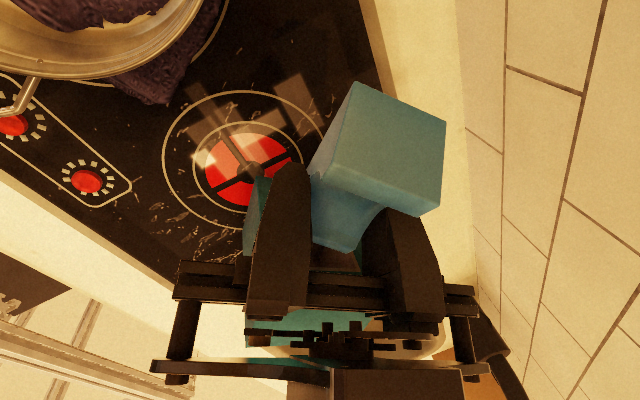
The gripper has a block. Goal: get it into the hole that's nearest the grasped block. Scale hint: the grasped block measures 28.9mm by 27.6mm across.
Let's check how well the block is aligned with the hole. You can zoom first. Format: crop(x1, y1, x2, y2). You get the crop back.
crop(190, 70, 460, 340)
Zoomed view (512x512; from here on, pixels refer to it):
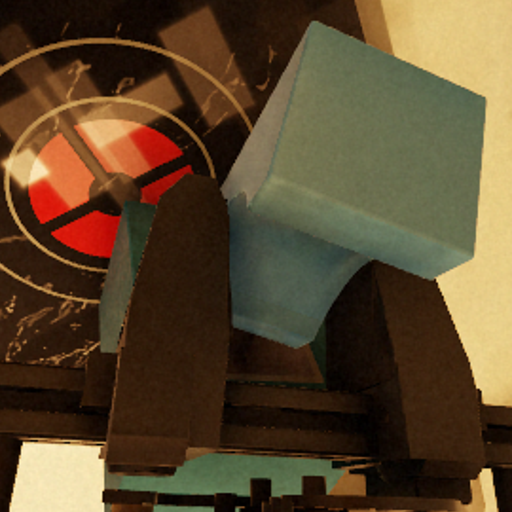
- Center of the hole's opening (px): (234, 321)
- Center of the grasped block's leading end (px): (253, 274)
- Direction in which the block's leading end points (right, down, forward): [-0.28, 0.35, 0.89]
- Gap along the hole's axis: 15 mm
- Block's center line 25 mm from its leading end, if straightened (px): (292, 185)
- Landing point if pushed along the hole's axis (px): (233, 320)
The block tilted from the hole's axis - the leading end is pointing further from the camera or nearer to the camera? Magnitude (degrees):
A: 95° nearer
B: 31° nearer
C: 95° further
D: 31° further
D
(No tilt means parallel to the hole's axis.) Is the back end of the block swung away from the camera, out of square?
No
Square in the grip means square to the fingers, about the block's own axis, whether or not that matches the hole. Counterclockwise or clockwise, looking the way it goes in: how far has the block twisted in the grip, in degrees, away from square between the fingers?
clockwise, 12 degrees
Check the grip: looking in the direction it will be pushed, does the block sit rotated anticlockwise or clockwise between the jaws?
It sits rotated clockwise between the jaws.
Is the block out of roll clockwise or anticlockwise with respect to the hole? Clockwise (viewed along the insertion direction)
Clockwise
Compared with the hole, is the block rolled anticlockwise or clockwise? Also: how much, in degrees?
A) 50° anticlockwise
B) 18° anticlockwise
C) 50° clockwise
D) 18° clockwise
D
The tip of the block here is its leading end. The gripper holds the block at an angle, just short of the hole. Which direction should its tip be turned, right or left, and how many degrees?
Right, 9 degrees
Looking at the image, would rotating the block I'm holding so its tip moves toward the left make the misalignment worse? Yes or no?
Yes
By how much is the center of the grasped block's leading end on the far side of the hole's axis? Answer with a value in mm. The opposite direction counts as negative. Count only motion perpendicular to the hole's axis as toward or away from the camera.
0
